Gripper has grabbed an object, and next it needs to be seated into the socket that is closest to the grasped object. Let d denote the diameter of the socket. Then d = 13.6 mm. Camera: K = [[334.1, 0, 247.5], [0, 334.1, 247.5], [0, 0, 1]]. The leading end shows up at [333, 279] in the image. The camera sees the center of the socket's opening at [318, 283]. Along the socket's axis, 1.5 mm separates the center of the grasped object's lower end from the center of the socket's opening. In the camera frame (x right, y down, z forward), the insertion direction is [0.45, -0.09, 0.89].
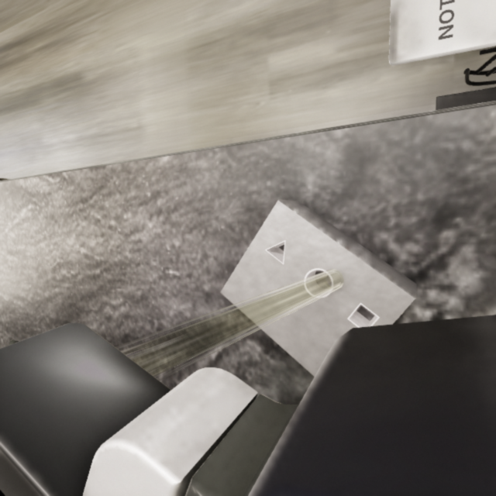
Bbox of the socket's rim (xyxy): [305, 270, 331, 296]
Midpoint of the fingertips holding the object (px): [17, 397]
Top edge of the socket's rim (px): [318, 270]
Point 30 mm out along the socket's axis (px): [300, 295]
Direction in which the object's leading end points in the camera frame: [0.58, -0.08, 0.81]
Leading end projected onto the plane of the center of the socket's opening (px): [334, 278]
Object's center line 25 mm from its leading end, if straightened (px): [321, 289]
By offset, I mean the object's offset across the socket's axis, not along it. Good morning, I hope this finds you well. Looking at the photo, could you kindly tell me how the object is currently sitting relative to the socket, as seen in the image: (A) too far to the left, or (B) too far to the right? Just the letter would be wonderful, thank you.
B
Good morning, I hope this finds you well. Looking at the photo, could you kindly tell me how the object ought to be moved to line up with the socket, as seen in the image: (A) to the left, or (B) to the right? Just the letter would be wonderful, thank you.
A
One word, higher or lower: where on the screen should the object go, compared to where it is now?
lower
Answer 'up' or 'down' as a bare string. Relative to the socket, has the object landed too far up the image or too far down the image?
up
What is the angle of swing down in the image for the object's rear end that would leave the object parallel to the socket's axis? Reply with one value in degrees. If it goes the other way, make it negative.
0
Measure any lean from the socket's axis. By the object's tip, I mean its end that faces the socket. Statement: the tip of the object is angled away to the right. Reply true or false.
true
